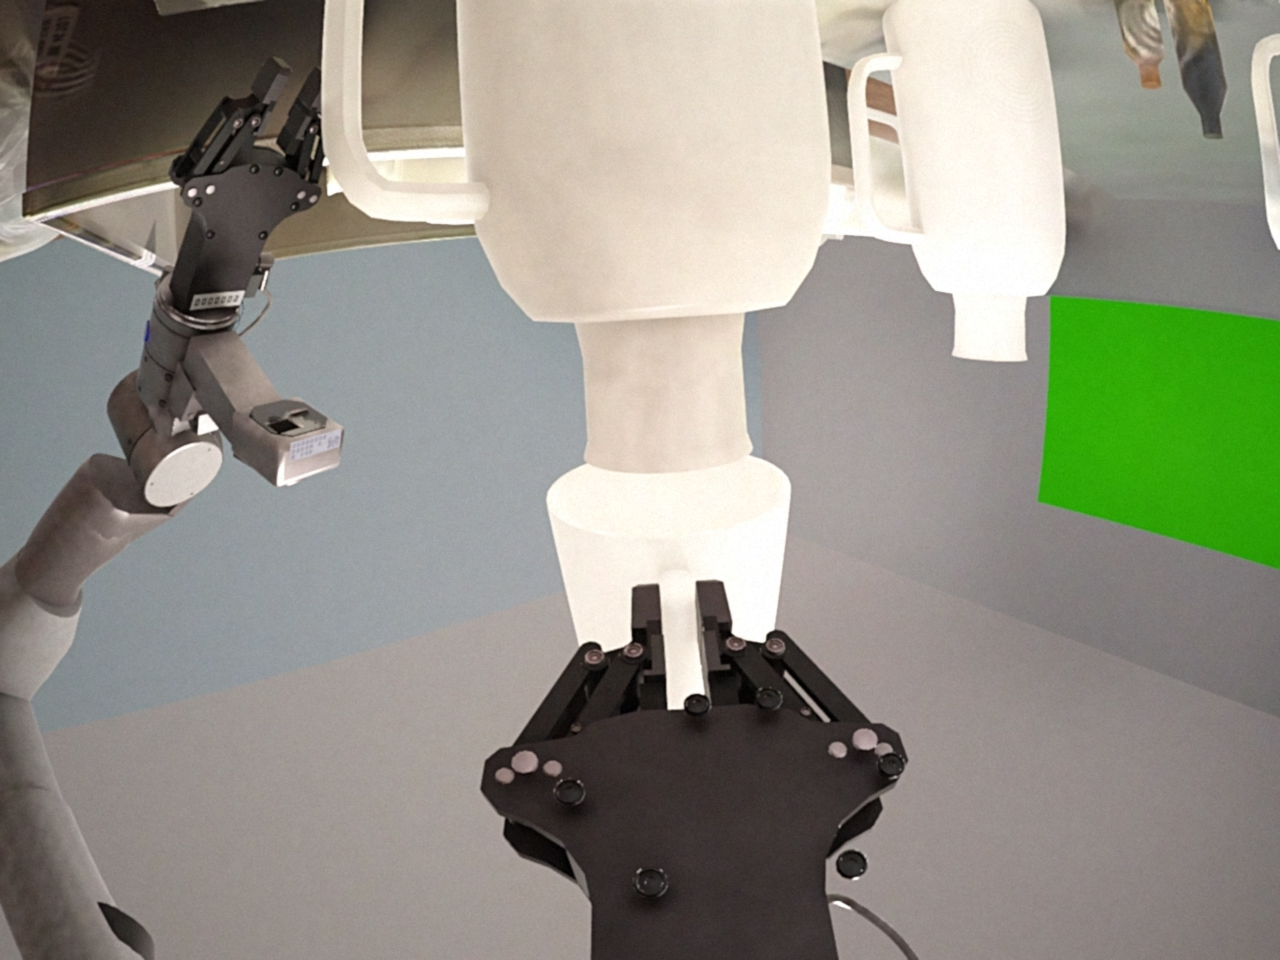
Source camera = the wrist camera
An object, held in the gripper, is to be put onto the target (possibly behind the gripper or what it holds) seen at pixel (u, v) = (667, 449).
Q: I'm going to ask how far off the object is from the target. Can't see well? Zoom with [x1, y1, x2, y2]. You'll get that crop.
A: [470, 370, 850, 750]
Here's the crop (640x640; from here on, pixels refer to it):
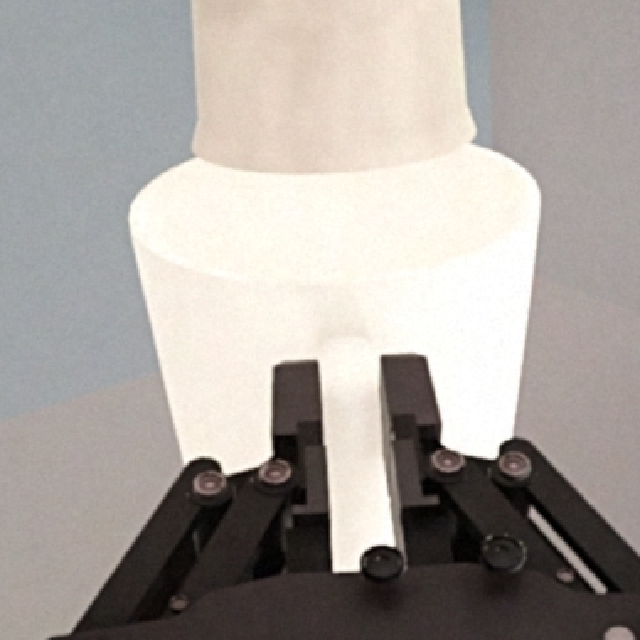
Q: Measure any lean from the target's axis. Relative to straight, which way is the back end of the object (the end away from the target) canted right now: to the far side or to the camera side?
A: Far side
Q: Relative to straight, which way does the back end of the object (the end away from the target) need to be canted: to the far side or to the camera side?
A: Camera side
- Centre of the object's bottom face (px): (333, 193)
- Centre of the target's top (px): (333, 134)
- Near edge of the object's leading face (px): (338, 283)
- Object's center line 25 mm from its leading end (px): (339, 294)
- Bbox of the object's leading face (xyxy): [129, 131, 538, 284]
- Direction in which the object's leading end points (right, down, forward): [-0.07, -0.93, -0.35]
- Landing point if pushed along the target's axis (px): (330, 134)
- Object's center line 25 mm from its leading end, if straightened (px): (339, 297)
